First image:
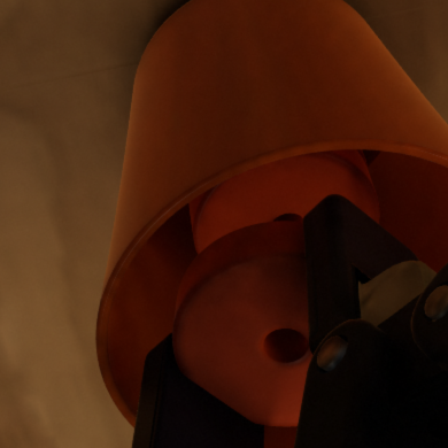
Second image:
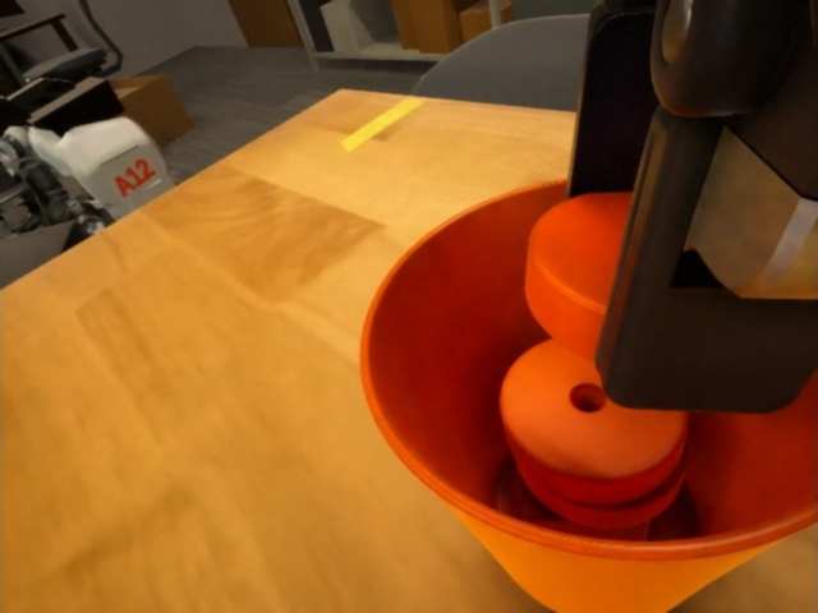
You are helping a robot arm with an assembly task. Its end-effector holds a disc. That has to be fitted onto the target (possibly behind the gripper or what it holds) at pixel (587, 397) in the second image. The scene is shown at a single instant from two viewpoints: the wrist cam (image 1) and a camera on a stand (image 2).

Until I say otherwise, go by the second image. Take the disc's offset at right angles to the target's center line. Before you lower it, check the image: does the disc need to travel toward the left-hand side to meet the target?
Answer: Yes
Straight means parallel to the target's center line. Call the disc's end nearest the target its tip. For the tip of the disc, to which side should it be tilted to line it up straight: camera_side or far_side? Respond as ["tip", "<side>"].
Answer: ["tip", "far_side"]
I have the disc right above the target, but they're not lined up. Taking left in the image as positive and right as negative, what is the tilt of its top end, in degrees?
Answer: -8°
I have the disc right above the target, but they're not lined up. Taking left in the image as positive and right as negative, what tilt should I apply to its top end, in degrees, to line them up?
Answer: 8°
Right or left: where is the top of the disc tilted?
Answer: right
